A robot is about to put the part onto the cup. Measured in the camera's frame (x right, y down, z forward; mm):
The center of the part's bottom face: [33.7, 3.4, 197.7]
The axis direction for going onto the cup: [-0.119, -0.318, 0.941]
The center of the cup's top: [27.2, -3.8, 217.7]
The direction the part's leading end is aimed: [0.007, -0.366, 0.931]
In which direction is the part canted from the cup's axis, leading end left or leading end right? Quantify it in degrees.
Right, 7°
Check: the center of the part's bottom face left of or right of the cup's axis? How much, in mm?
Right, 4.0 mm
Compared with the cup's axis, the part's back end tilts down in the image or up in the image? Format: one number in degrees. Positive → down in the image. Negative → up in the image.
3
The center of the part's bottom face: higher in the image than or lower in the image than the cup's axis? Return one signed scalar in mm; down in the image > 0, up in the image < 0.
0.5
